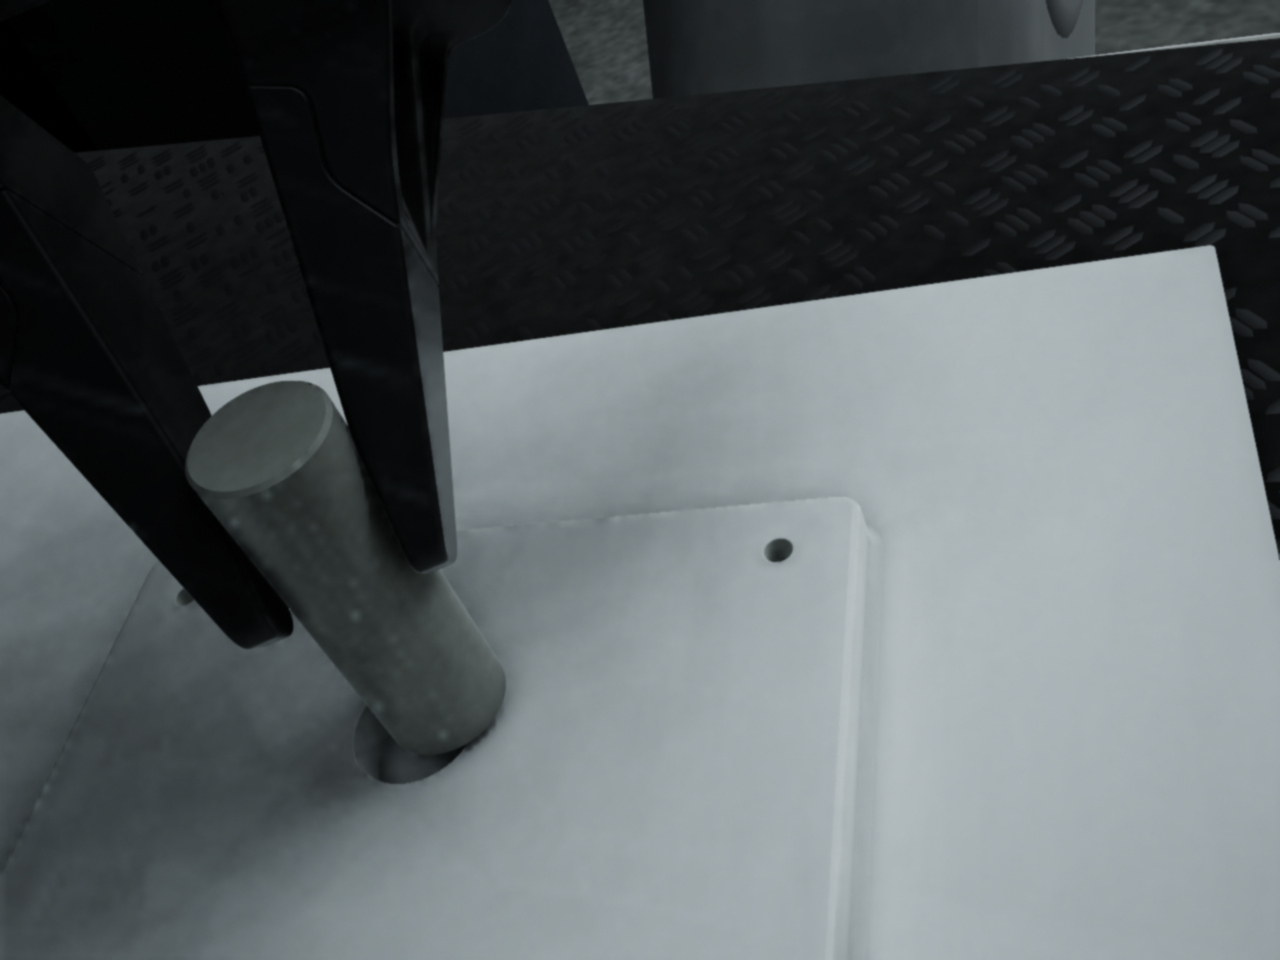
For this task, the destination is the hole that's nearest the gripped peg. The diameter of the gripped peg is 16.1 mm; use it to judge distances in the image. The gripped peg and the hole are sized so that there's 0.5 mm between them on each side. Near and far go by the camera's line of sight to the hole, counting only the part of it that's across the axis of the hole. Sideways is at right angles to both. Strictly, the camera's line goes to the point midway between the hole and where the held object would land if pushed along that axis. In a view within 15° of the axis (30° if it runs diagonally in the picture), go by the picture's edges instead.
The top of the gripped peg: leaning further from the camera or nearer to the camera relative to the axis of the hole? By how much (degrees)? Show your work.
Leading end at (447, 700)
30 mm back along its center line: (342, 554)
If it were straight, that would be at (337, 553)
The difference has a component of 3.4 px nearer to the camera
At about 5.82 px/mm, that's 3.4 / 5.82 = 0.6 mm
Its top leans asin(0.6 / 30) = 1° that way, so its leading end points further from the camera
Answer: nearer, 1 deg
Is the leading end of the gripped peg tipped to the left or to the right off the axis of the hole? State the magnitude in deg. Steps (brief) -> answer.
Leading end at (447, 700)
30 mm back along its center line: (342, 554)
If it were straight, that would be at (337, 553)
The difference has a component of 3.4 px to the right
At about 9.25 px/mm, that's 3.4 / 9.25 = 0.4 mm
Its top leans asin(0.4 / 30) = 1° that way, so its leading end points to the left
Answer: left, 1 deg
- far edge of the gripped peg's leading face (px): (418, 663)
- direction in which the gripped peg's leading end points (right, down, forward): [0.28, 0.65, 0.70]
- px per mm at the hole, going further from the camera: 5.8
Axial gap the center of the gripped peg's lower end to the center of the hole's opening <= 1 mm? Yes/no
yes
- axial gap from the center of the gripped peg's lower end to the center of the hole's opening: 0.8 mm
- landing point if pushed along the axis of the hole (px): (450, 703)
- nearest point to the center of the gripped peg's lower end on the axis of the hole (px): (413, 718)
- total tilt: 1 deg
